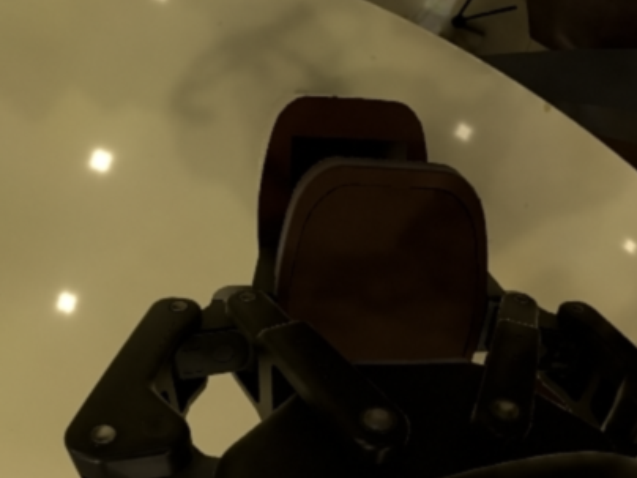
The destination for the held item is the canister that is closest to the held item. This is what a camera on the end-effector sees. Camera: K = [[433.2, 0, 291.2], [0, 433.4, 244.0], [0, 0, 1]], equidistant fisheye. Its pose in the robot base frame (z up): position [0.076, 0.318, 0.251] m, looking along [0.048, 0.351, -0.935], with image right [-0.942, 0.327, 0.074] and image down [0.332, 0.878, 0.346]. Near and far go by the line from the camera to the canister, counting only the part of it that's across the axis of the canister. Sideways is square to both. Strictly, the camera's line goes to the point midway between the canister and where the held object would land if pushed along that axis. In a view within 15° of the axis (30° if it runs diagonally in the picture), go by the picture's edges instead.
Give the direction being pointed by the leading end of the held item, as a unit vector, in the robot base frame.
[-0.05, 0.13, -0.99]

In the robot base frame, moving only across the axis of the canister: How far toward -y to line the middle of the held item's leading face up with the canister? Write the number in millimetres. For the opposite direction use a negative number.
22.5

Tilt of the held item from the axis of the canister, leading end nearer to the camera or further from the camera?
further

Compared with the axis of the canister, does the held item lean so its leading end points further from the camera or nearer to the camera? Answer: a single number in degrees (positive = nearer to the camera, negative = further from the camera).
-7.9

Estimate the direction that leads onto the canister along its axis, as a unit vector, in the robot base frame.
[0.00, 0.00, -1.00]

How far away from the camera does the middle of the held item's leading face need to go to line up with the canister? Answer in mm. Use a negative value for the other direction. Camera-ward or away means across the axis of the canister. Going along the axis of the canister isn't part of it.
-22.1

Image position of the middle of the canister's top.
(345,223)

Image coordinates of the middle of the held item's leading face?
(377,306)

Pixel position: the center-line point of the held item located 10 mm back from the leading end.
(383,318)

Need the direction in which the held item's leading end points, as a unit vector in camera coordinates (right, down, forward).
[0.01, -0.25, 0.97]

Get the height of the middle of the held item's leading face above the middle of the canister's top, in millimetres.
25.6 mm

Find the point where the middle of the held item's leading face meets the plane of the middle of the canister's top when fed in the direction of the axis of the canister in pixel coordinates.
(361,275)

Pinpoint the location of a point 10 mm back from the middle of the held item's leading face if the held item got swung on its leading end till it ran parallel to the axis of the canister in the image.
(385,321)
